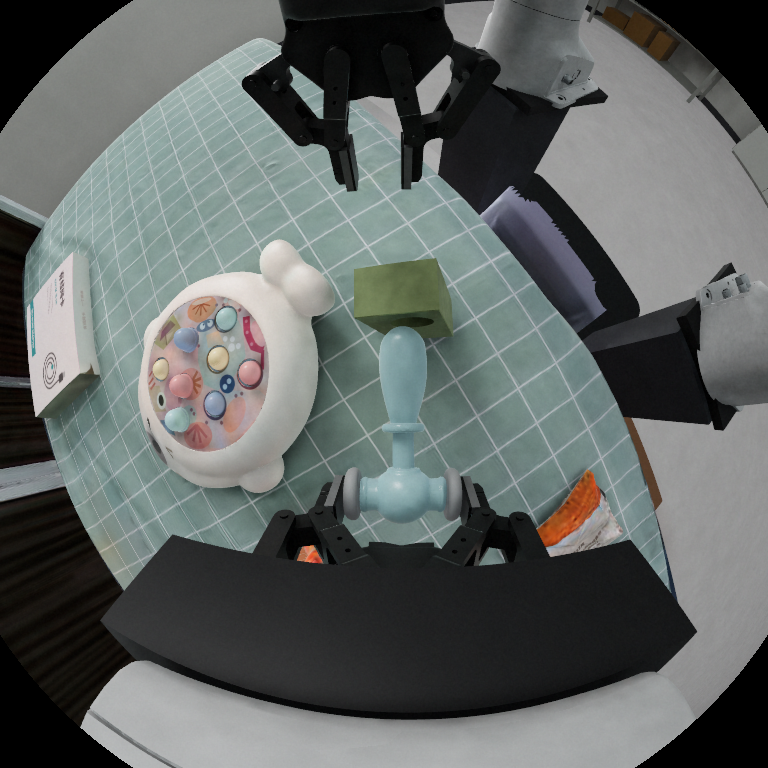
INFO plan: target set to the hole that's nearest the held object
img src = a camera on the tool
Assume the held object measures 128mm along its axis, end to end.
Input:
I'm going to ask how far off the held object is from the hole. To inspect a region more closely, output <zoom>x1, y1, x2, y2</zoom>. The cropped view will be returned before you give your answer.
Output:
<zoom>300, 260, 530, 490</zoom>
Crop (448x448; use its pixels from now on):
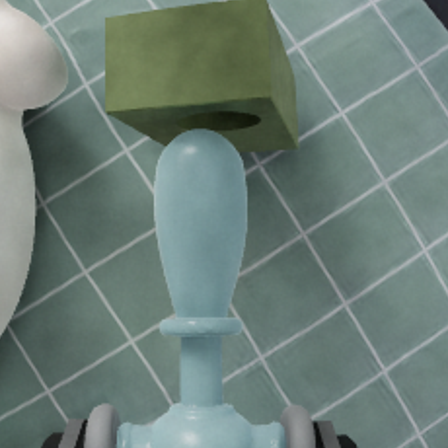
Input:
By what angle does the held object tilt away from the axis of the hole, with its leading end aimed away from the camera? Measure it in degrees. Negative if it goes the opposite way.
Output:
7
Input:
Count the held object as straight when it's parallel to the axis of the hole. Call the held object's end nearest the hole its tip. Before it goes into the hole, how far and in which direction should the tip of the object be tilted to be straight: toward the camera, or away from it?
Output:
7° toward the camera
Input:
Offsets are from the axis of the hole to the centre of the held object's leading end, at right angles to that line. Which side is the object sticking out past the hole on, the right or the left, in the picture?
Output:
left
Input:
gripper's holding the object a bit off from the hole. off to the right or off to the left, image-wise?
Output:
to the left
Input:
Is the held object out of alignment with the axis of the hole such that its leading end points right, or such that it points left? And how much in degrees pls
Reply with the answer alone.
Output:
right, 1°
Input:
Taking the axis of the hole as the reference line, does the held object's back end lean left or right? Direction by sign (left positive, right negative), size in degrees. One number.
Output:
1
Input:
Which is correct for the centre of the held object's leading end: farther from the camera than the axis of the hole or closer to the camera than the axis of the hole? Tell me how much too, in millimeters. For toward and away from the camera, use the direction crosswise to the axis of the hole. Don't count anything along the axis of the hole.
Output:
Hard to tell from this view: somewhere between 12 mm closer and 1 mm farther. I'd look again from closer, or from another side.
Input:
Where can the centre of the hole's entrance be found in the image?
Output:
[217, 122]
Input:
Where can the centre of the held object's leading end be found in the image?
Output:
[199, 131]
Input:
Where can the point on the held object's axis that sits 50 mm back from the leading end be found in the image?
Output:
[200, 277]
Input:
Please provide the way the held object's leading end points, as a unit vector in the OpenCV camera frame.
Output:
[0.01, -0.99, 0.14]
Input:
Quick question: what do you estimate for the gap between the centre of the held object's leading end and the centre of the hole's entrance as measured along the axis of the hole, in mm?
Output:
5 mm
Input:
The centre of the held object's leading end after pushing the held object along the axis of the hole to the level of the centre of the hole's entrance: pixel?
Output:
[199, 117]
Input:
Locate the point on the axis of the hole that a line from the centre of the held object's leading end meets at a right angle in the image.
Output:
[218, 134]
